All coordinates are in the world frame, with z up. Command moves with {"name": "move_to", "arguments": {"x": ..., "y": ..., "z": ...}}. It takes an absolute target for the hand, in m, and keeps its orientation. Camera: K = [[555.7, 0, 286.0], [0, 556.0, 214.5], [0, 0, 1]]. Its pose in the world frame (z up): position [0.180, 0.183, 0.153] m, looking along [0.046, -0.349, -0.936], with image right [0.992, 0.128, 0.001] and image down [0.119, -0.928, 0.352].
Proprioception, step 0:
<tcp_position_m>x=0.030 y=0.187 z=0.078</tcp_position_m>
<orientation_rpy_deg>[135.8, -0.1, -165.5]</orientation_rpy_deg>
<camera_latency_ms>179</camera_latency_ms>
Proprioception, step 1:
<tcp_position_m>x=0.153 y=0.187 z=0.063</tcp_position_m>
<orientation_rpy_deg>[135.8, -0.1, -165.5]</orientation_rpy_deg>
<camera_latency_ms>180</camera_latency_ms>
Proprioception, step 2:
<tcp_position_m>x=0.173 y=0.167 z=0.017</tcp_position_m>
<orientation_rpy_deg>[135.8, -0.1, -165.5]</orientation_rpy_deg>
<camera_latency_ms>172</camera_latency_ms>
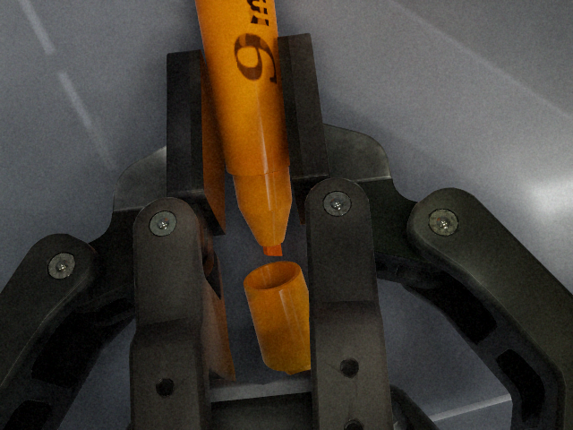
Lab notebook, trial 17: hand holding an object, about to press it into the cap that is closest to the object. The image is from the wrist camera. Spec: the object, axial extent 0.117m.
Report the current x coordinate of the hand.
0.173

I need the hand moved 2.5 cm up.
{"name": "move_to", "arguments": {"x": 0.173, "y": 0.167, "z": 0.042}}

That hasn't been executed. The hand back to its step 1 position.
{"name": "move_to", "arguments": {"x": 0.153, "y": 0.187, "z": 0.063}}

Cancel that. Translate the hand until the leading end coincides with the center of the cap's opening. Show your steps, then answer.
Now at x=0.173 y=0.167 z=0.017
Move by x=0.000 y=-0.005 z=0.002
x: 0.173 + 0.000 = 0.173
y: 0.167 - 0.005 = 0.162
z: 0.017 + 0.002 = 0.019
Answer: {"name": "move_to", "arguments": {"x": 0.173, "y": 0.162, "z": 0.019}}
